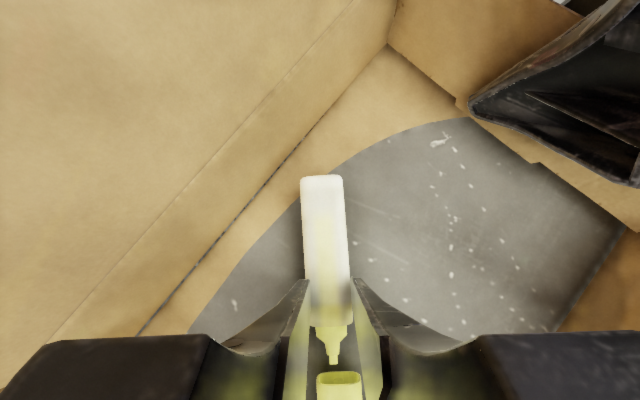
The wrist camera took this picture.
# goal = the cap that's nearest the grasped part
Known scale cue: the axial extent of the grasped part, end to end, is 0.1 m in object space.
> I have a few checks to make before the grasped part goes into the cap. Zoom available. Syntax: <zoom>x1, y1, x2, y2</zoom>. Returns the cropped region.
<zoom>290, 280, 410, 400</zoom>
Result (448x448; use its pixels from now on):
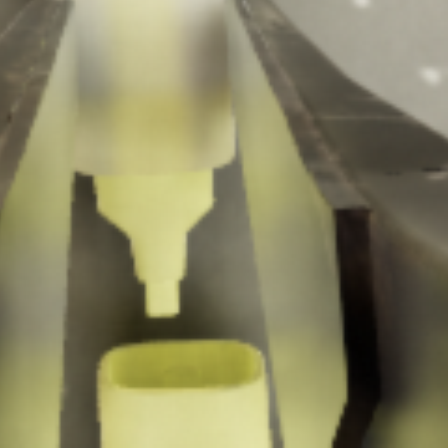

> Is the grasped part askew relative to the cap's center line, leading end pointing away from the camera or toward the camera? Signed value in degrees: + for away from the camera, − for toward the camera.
9

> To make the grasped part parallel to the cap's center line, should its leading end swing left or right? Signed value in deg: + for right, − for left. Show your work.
Leading end at [163, 312]
30 mm back along its center line: [148, 101]
If it were straight, that would be at [149, 91]
The difference has a component of 1.5 px left
At about 6.92 px/mm, that's 1.5 / 6.92 = 0.2 mm
Its tail end leans asin(0.2 / 30) = 0° that way
=> 0
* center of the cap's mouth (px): [181, 365]
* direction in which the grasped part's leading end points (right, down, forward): [0.07, 1.00, -0.01]
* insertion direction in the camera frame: [0.06, 0.99, -0.16]
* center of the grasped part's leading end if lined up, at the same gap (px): [177, 305]
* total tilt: 9 deg
